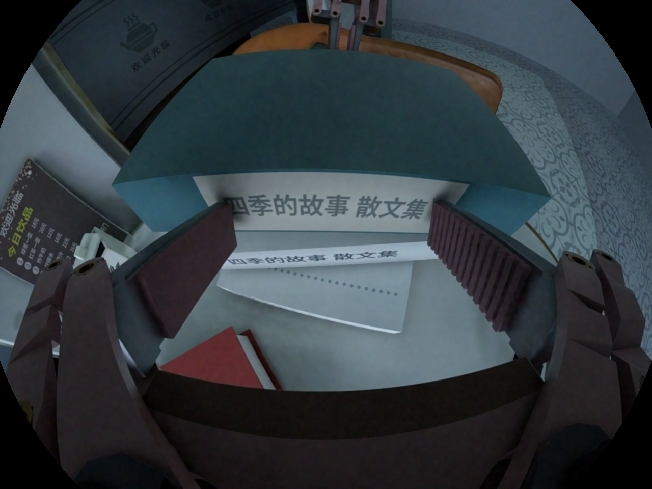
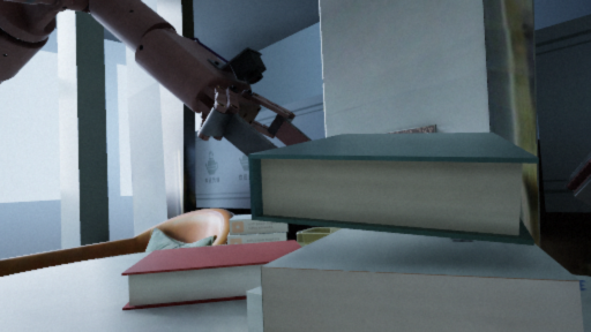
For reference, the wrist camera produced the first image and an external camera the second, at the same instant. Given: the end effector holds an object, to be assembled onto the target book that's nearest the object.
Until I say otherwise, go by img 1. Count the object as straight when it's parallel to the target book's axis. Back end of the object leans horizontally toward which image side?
Right
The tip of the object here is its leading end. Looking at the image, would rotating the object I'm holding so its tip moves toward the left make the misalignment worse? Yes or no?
Yes
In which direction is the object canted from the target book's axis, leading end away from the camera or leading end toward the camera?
Toward
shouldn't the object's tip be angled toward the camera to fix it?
no
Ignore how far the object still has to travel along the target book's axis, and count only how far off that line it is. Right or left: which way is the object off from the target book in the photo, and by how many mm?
Left, 2 mm
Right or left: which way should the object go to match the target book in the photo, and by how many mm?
Right, 2 mm
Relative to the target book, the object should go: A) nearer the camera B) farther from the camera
B
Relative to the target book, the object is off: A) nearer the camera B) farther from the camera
A
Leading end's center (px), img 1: [337, 137]
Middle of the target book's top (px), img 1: [342, 160]
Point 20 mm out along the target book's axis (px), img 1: [340, 143]
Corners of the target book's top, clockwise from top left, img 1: [234, 125], [444, 107], [499, 237], [199, 255]
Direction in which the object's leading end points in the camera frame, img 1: [-0.04, 0.47, 0.88]
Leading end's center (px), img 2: [398, 192]
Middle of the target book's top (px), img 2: [416, 237]
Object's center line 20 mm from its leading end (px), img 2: [398, 167]
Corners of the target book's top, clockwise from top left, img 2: [259, 266], [356, 222], [507, 220], [580, 280]
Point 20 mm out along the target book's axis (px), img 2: [414, 212]
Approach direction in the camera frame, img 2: [0.05, 1.00, -0.05]
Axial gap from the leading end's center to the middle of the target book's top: 37 mm
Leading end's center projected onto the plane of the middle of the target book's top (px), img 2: [401, 237]
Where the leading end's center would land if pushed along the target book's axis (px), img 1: [341, 170]
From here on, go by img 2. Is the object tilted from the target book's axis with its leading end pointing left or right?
Left
